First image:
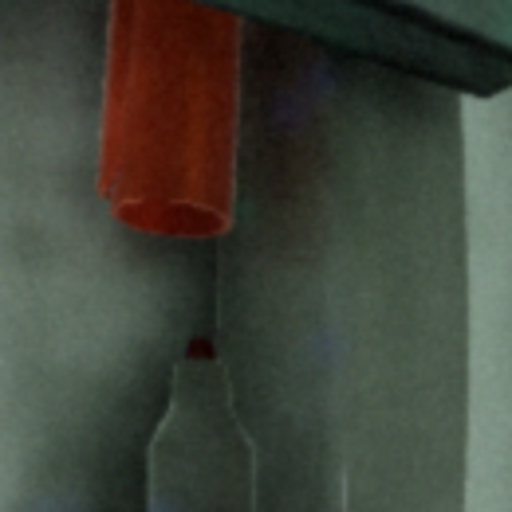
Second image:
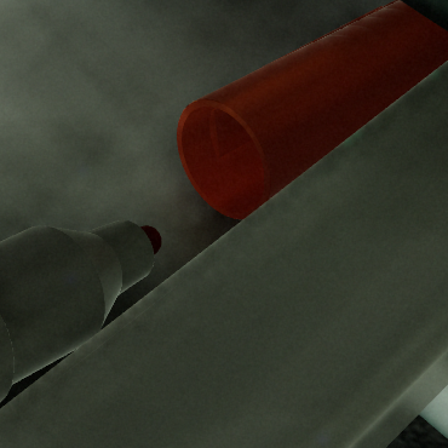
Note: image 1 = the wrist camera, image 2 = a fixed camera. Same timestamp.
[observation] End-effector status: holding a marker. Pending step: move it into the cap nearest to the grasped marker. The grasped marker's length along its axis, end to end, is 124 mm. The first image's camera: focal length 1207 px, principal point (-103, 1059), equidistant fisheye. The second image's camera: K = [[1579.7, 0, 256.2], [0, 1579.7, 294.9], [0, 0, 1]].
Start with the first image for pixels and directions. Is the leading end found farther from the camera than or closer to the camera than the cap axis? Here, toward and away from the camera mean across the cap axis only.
farther
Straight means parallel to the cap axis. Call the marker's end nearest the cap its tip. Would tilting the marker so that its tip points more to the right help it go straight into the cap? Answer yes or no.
yes
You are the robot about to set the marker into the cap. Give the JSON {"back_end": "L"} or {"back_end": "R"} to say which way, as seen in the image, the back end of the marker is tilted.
{"back_end": "R"}
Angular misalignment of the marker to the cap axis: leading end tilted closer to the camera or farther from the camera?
farther
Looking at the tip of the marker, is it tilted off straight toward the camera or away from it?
Away
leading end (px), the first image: (200, 338)
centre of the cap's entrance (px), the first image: (171, 218)
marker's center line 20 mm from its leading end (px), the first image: (202, 479)
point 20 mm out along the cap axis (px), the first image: (159, 355)
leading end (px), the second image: (155, 236)
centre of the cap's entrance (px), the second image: (222, 160)
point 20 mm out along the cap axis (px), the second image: (101, 226)
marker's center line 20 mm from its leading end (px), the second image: (30, 299)
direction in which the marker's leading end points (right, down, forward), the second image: [0.61, -0.36, 0.70]
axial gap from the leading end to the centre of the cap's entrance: 17 mm
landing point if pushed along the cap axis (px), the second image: (253, 180)
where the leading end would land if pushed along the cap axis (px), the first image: (209, 226)
